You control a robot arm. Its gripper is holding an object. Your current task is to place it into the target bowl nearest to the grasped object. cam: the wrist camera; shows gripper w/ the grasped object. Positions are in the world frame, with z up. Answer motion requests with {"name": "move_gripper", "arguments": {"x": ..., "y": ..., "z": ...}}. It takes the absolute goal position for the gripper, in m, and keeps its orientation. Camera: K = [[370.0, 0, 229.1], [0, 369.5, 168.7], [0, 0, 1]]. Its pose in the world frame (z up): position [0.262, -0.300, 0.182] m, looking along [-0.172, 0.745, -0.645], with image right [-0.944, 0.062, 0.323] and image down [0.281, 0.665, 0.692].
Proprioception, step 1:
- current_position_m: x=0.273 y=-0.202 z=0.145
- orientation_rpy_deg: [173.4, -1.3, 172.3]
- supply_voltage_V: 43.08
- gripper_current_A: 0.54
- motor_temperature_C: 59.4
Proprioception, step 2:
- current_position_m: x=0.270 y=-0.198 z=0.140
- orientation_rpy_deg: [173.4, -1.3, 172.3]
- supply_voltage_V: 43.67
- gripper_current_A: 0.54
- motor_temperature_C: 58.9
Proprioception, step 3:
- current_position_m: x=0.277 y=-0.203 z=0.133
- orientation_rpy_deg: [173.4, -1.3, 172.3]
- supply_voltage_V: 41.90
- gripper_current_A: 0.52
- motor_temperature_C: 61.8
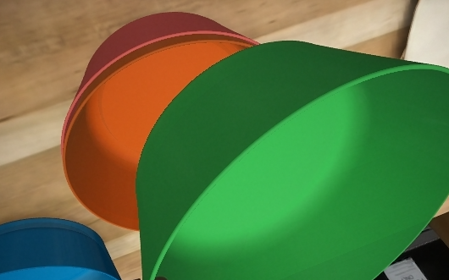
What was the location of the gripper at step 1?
x=0.273 y=-0.202 z=0.145
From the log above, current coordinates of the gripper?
x=0.277 y=-0.203 z=0.133
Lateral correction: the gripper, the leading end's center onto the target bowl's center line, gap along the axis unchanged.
{"name": "move_gripper", "arguments": {"x": 0.295, "y": -0.182, "z": 0.133}}
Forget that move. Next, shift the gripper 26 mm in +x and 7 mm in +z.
{"name": "move_gripper", "arguments": {"x": 0.303, "y": -0.203, "z": 0.140}}
